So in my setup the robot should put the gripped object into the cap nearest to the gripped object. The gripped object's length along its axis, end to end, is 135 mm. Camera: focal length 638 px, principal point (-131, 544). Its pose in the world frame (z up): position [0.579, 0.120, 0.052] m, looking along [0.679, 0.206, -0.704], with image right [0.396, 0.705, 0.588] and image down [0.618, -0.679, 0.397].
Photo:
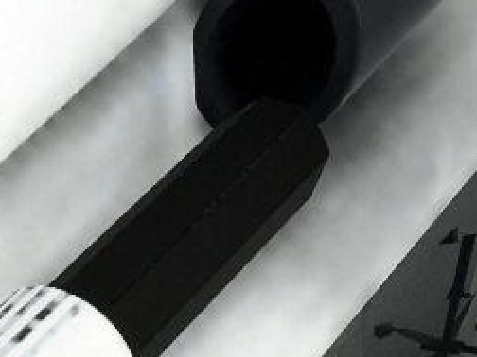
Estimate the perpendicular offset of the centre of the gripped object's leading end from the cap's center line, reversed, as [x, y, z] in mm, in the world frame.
[-7.2, 0.0, -4.7]
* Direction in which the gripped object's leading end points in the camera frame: [0.69, -0.68, 0.23]

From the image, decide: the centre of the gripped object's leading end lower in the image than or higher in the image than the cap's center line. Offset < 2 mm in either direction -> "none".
Lower

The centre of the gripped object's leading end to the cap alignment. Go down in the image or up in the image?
Up
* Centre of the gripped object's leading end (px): (265, 159)

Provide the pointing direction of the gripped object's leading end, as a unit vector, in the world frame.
[0.01, 1.00, -0.03]
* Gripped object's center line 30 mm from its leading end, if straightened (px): (106, 312)

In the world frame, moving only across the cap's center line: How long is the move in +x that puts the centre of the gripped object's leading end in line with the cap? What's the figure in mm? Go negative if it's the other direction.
-7.2

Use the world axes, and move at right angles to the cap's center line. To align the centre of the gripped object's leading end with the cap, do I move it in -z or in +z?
-z
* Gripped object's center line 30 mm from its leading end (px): (112, 311)
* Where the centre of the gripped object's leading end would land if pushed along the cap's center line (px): (305, 121)
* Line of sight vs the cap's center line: 34 degrees
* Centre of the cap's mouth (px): (267, 59)

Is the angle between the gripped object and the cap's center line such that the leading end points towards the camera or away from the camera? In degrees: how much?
Away, 1 degree

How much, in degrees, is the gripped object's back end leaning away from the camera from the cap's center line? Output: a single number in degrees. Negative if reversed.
-1
